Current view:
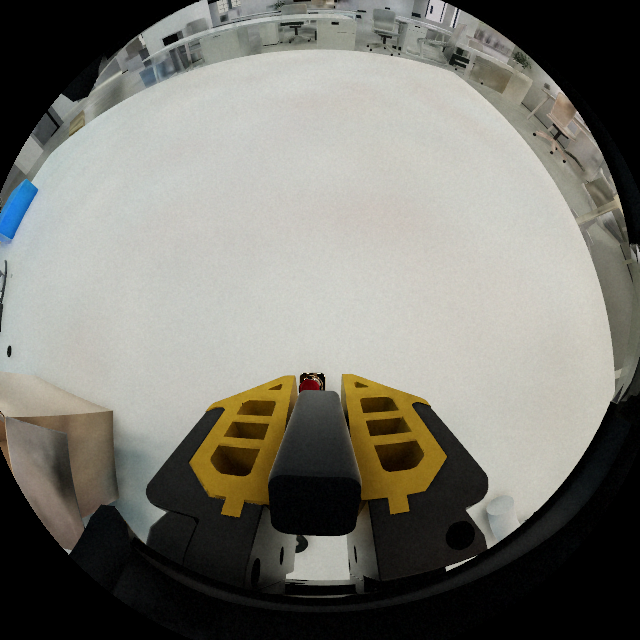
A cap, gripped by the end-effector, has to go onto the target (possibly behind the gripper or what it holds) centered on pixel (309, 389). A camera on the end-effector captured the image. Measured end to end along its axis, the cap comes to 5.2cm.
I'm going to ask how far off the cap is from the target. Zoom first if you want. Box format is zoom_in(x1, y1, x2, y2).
zoom_in(270, 350, 380, 460)
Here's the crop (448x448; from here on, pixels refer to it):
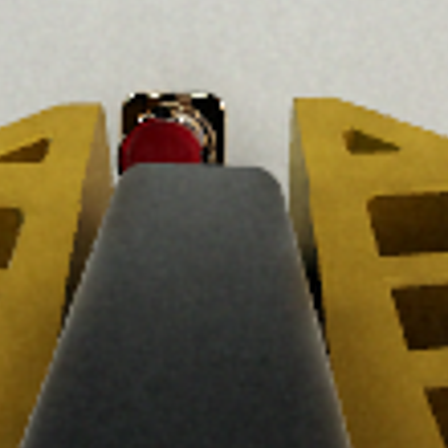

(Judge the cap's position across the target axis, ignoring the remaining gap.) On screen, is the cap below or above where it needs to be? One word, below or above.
below

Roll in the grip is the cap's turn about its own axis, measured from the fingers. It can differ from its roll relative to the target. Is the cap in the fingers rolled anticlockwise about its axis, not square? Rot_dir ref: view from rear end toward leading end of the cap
No

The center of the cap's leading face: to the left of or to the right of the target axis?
Right

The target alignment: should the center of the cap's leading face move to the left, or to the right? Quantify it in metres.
Left, 0.003 m

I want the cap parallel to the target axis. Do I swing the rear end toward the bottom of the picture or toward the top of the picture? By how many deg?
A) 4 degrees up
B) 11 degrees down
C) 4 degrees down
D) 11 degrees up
D

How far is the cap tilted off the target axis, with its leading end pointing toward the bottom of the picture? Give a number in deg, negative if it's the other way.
-11

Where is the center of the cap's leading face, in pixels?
(197, 243)

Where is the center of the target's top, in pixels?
(162, 159)

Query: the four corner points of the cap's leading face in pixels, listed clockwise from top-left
(114, 160), (285, 166), (277, 321), (112, 315)

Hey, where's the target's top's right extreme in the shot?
(210, 159)

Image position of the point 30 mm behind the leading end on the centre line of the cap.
(190, 404)

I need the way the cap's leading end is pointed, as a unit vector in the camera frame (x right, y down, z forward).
[0.01, 0.04, 1.00]

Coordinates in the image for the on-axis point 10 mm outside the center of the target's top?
(158, 165)

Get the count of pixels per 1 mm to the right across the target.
10.2

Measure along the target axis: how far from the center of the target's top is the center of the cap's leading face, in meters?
Unclear from nearly end-on: probably 0.001 to 0.012 m. A side view would settle it.

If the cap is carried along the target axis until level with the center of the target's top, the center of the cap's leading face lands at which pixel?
(197, 230)

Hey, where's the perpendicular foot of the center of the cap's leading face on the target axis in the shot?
(158, 165)

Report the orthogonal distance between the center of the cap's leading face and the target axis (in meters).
0.008 m
